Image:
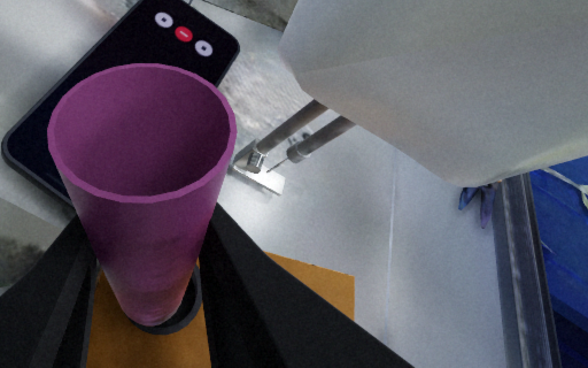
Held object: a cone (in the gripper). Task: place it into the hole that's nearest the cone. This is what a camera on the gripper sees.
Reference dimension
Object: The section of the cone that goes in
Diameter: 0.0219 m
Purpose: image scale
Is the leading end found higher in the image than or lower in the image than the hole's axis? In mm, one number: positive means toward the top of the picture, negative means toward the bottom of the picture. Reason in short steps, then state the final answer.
Leading end at (150, 298), hole at (160, 286)
Gap along the axis ≈ 4.5 mm
Pushed straight in, it lands at (150, 301)
Its miss has a component of 14.9 px toward the bottom of the picture
Scale that way ≈ 3.18 px/mm
Offset = 14.9 / 3.18 = 4.7 mm
=> -4.7
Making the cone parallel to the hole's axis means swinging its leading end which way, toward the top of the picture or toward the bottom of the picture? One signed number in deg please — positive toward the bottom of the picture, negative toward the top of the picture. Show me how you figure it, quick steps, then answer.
Leading end at (150, 298)
50 mm back along its center line: (147, 217)
If it were straight, that would be at (144, 254)
The difference has a component of 37.4 px toward the top of the picture
At about 4.13 px/mm, that's 37.4 / 4.13 = 9.1 mm
Its rear end leans asin(9.1 / 50) = 10° that way, so its leading end points toward the bottom of the picture
=> -10
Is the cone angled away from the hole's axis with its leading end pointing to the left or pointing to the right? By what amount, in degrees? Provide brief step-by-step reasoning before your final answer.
Leading end at (150, 298)
50 mm back along its center line: (147, 217)
If it were straight, that would be at (144, 254)
The difference has a component of 3.0 px to the right
At about 4.11 px/mm, that's 3.0 / 4.11 = 0.7 mm
Its rear end leans asin(0.7 / 50) = 1° that way, so its leading end points to the left
=> left, 1 degree
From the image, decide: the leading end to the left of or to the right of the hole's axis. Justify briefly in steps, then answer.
Leading end at (150, 298), hole at (160, 286)
Gap along the axis ≈ 4.5 mm
Pushed straight in, it lands at (150, 301)
Its miss has a component of 9.8 px to the left
Scale that way ≈ 2.92 px/mm
Offset = 9.8 / 2.92 = 3.4 mm
=> left
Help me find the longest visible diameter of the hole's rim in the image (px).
79 px
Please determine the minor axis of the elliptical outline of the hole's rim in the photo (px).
73 px
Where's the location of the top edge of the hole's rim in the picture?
(160, 248)
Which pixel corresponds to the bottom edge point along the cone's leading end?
(150, 327)
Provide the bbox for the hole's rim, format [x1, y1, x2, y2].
[124, 248, 197, 327]
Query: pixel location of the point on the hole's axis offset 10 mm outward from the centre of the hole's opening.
(160, 279)
